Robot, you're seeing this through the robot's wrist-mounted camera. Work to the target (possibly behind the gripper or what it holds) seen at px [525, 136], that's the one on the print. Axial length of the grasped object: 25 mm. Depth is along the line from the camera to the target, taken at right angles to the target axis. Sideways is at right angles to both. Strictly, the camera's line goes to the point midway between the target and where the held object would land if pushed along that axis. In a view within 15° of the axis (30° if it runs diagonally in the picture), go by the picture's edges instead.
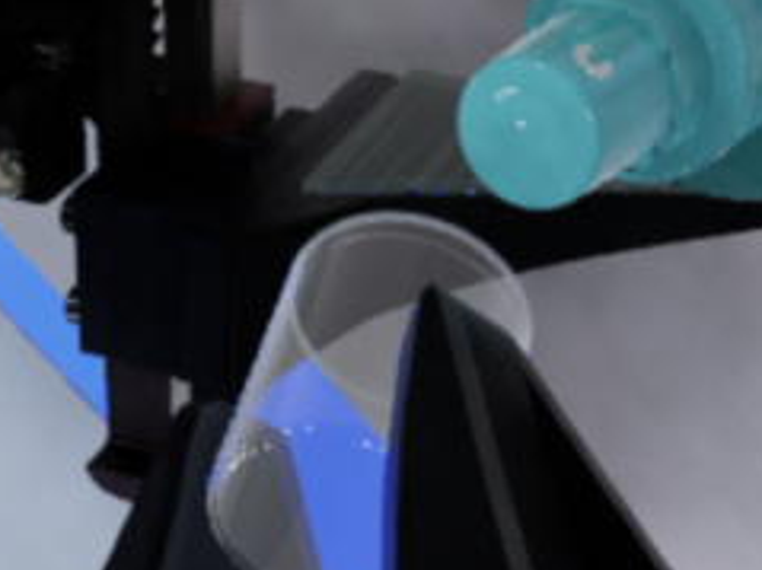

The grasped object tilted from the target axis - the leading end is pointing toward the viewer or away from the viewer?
away

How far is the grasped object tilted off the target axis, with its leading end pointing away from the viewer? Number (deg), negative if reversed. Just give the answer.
+6.6

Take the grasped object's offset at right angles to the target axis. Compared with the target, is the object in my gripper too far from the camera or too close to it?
It's too far from the camera.

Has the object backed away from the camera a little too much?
Yes

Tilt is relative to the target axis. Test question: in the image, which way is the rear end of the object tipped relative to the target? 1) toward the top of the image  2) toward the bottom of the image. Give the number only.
2

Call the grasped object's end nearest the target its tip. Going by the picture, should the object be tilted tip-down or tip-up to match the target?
tip-down
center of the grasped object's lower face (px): [408, 314]
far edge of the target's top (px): [472, 175]
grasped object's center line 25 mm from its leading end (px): [335, 529]
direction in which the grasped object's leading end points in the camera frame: [0.16, -0.62, 0.77]
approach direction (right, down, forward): [0.47, -0.41, 0.79]
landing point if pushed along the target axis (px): [525, 224]
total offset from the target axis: 8.7 mm
